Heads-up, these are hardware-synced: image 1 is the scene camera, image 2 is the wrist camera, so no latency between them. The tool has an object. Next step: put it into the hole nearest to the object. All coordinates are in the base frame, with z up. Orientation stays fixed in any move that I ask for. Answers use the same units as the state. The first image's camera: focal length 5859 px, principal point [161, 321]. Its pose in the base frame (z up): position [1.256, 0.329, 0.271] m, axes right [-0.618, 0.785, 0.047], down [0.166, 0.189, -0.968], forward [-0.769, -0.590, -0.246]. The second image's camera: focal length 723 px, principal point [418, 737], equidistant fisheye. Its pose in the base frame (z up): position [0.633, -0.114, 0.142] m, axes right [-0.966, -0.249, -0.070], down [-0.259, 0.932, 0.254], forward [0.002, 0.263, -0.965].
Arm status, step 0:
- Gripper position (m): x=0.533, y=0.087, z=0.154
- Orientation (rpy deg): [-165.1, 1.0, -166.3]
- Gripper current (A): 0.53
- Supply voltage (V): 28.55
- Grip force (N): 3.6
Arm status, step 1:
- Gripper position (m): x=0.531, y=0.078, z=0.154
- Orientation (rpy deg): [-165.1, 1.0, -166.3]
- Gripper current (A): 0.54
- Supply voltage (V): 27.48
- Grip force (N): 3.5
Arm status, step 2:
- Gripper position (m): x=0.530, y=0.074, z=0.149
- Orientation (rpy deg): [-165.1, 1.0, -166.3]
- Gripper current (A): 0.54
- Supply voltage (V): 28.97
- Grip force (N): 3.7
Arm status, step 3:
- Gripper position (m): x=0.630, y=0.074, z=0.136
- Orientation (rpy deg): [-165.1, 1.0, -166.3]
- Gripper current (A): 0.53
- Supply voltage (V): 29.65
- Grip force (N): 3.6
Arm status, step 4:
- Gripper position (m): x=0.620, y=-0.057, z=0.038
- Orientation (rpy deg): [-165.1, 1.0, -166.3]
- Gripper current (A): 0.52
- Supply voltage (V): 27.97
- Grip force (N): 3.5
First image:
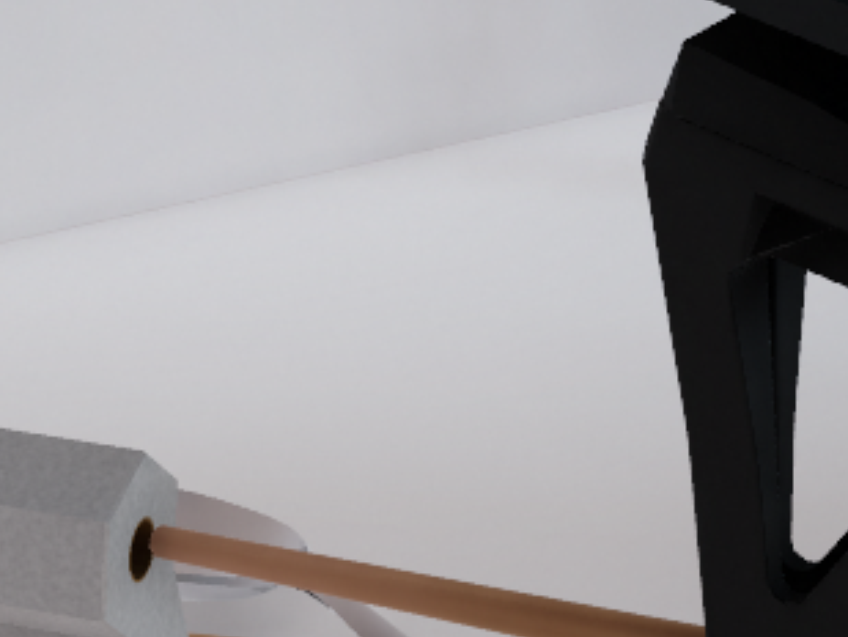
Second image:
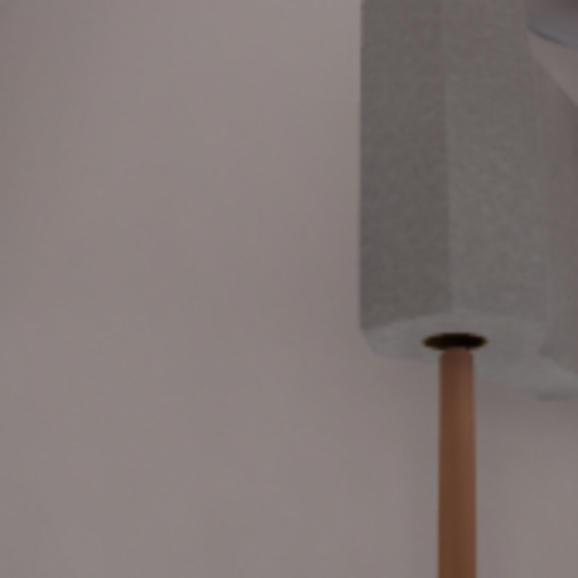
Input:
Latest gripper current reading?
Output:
0.52 A
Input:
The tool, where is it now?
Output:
x=0.620, y=-0.057, z=0.038
